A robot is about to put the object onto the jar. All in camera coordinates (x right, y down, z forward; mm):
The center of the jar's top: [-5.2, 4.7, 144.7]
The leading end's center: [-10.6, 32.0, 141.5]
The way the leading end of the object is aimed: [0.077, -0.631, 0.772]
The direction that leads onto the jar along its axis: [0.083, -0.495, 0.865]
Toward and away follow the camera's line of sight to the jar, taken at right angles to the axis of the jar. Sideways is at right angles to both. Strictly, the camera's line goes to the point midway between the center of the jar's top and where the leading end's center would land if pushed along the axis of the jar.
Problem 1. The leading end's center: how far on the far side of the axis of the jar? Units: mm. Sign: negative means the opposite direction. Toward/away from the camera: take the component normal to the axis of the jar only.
22.4
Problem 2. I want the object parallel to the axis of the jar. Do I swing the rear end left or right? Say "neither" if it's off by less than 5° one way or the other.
neither
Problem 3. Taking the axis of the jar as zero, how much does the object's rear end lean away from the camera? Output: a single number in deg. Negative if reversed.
9
